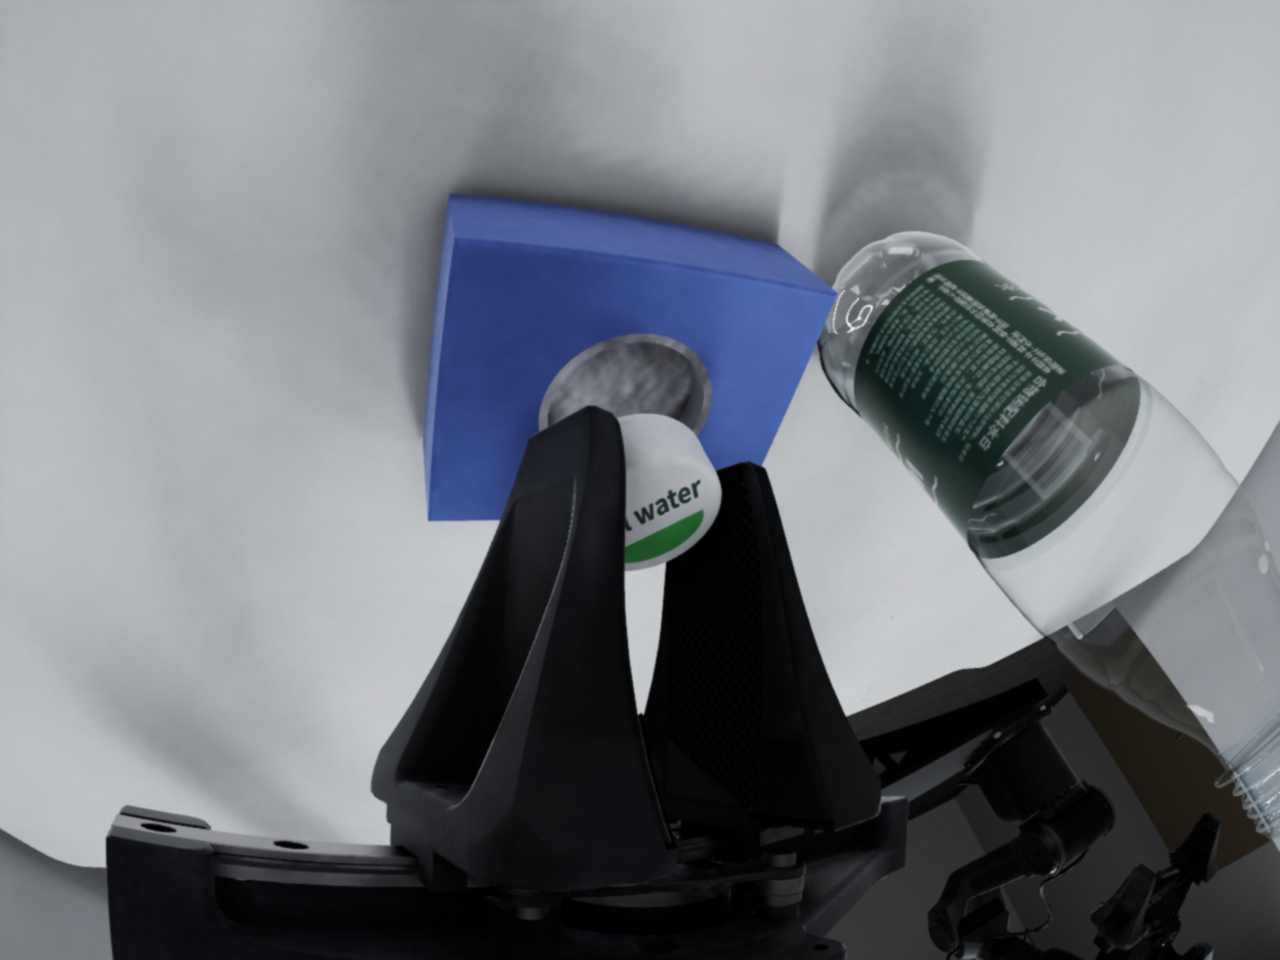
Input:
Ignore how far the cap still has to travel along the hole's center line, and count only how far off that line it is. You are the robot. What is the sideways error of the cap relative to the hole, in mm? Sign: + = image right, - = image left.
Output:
-5.4 mm
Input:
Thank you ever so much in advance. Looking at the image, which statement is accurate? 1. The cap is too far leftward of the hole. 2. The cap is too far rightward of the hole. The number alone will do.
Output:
1
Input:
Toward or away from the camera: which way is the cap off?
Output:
Toward the camera
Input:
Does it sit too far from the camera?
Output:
No.
